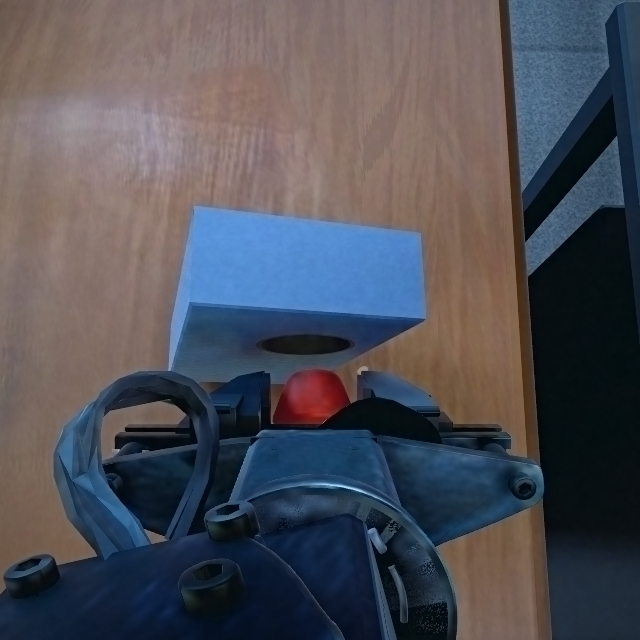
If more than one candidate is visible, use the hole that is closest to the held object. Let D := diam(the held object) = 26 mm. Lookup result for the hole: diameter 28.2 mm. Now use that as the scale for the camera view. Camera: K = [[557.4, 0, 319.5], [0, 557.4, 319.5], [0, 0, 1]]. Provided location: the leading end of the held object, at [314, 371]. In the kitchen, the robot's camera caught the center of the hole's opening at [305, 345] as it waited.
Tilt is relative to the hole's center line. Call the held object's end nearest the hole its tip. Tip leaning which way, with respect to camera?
Away from the camera.

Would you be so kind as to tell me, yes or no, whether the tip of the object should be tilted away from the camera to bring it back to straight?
No

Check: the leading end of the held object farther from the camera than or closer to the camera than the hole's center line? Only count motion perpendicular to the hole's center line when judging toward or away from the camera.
Farther

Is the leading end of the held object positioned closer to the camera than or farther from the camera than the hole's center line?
Farther
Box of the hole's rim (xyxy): [260, 335, 350, 354]
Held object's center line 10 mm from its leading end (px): [314, 402]
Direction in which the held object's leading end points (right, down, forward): [-0.01, -0.94, 0.34]
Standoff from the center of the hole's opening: 7 mm
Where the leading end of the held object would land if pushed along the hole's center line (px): [313, 350]
